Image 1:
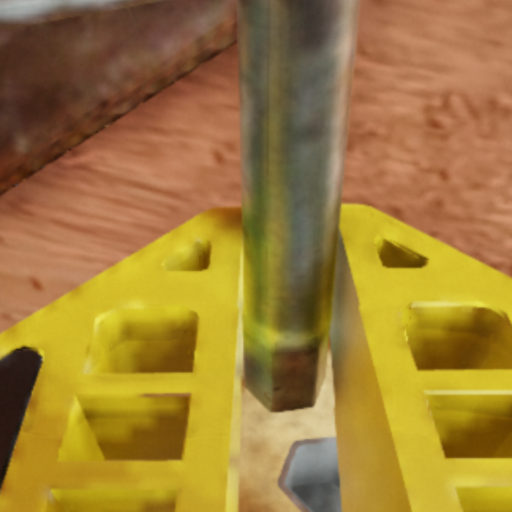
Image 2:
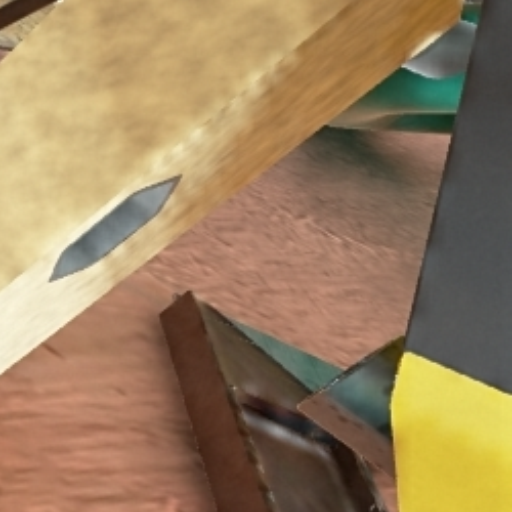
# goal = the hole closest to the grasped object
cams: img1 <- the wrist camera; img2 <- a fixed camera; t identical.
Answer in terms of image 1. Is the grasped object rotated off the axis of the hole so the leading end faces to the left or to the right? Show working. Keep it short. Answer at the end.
Leading end at [285, 381]
50 mm back along its center line: [294, 96]
If it were straight, that would be at [332, 89]
The difference has a component of 34.6 px to the left
At about 9.5 px/mm, that's 34.6 / 9.5 = 3.6 mm
Its back end leans asin(3.6 / 50) = 4° that way, so its leading end points to the right
Answer: right
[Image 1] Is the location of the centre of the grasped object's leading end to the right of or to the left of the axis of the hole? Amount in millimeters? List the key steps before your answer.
Leading end at [285, 381], hole at [331, 479]
Gap along the axis ≈ 26.0 mm
Pushed straight in, it lands at [269, 475]
Its miss has a component of 61.5 px to the left
Scale that way ≈ 5.94 px/mm
Offset = 61.5 / 5.94 = 10.4 mm
Answer: 10.4 mm left
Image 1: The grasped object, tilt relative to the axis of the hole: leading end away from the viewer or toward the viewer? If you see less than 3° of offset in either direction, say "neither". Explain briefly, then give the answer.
If it were straight, the grasped object would be seen about 38° from end-on
It's seen about 36° from end-on
Its back end leans 38 - 36 = 2° toward the viewer, so its leading end points away from the viewer
Answer: neither
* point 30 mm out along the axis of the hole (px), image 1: [360, 368]
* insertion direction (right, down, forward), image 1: [-0.04, 0.71, 0.70]
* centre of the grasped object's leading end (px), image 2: [346, 371]
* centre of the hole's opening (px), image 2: [112, 231]
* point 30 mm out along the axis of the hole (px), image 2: [347, 417]
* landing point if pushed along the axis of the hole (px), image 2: [152, 222]
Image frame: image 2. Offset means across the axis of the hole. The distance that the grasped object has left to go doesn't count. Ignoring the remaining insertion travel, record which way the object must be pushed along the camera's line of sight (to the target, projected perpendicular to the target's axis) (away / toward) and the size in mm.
Toward, 10.0 mm
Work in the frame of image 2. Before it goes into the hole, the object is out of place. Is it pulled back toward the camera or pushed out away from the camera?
Pushed out
